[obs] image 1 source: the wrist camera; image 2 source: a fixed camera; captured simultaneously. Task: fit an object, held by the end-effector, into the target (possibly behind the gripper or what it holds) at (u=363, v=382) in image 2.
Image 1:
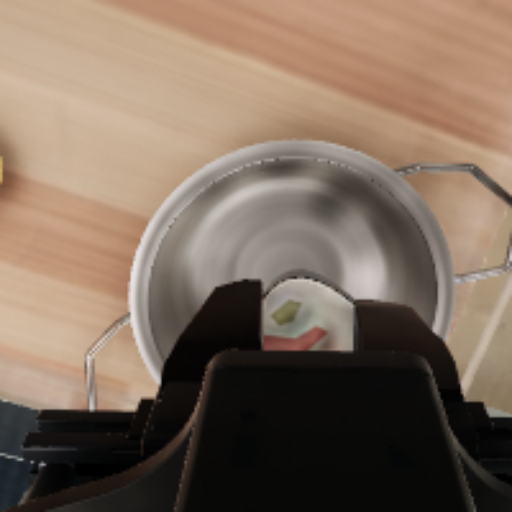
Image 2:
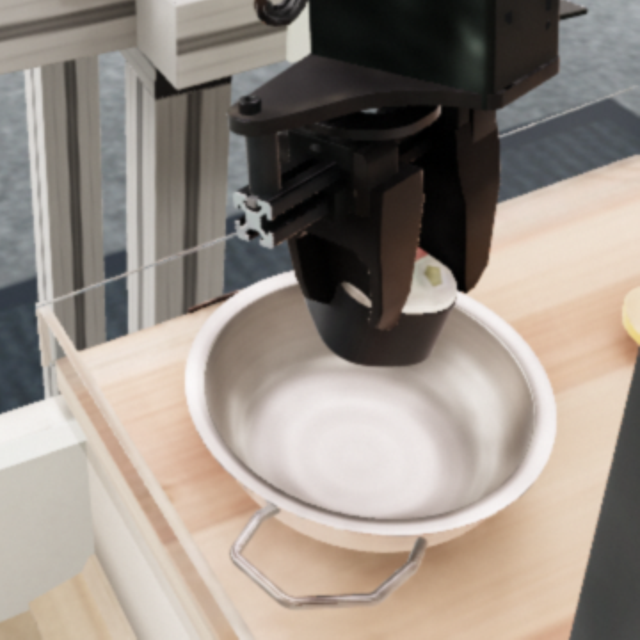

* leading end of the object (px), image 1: (302, 337)
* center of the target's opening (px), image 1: (294, 306)
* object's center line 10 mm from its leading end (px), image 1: (302, 345)
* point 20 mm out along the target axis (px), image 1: (299, 332)
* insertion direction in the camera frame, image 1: [-0.03, -0.29, 0.96]
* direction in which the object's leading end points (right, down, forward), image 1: [0.05, -0.10, 0.99]
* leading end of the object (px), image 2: (367, 318)
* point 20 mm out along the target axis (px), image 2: (368, 327)
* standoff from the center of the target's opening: 23.0 mm
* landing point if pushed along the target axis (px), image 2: (361, 383)
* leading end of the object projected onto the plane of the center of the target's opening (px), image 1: (295, 307)

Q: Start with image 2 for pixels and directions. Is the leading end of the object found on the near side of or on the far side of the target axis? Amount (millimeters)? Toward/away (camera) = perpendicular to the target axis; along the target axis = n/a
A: 0.3 mm to the near side

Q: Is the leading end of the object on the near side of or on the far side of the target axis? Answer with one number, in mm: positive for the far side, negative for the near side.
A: -0.3

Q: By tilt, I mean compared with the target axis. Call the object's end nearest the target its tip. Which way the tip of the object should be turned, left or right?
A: It should be turned to the right.

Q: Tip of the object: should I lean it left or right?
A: Right.

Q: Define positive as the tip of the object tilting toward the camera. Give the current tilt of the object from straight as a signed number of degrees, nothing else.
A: -2

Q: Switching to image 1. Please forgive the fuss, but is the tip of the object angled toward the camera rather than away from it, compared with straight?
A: No

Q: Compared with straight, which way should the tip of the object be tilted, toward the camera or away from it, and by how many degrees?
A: Toward the camera, 12°
